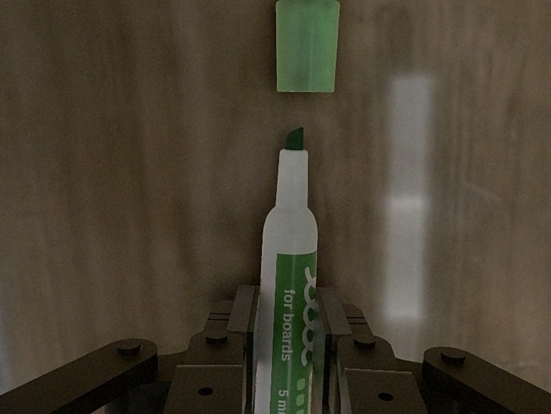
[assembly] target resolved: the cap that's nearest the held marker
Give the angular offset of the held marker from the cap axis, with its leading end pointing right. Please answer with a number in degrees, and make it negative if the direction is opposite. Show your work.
Leading end at (297, 126)
50 mm back along its center line: (290, 295)
If it were straight, that would be at (293, 293)
The difference has a component of 3.2 px left
At about 3.31 px/mm, that's 3.2 / 3.31 = 1.0 mm
Its rear end leans asin(1.0 / 50) = 1° that way, so its leading end points right
=> 1

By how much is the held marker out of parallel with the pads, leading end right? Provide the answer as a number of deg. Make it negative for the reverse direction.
1

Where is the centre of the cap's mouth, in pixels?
(305, 91)

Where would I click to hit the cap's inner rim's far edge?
(305, 91)

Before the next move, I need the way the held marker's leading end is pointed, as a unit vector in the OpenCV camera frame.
[0.04, -0.98, -0.18]

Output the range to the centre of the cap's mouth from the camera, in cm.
14.3 cm

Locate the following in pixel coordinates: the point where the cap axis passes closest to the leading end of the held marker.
(304, 126)

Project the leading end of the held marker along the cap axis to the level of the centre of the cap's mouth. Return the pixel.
(298, 91)
